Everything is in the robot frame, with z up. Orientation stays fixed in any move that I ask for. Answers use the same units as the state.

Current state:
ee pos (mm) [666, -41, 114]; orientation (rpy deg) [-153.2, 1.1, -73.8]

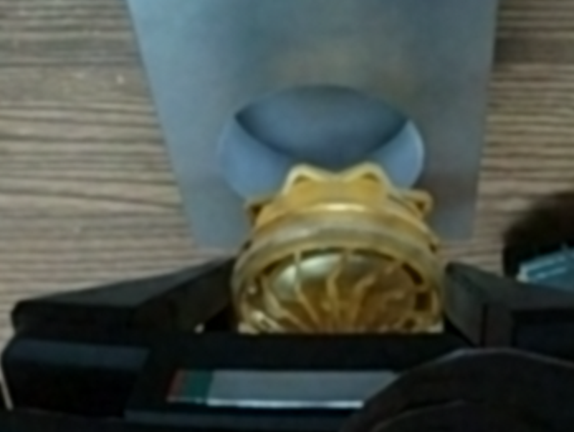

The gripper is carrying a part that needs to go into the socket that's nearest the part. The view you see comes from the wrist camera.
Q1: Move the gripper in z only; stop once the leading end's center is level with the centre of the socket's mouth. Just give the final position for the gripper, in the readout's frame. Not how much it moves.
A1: [666, -41, 98]

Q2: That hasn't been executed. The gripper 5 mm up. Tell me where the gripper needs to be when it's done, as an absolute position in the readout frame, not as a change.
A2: [666, -41, 119]
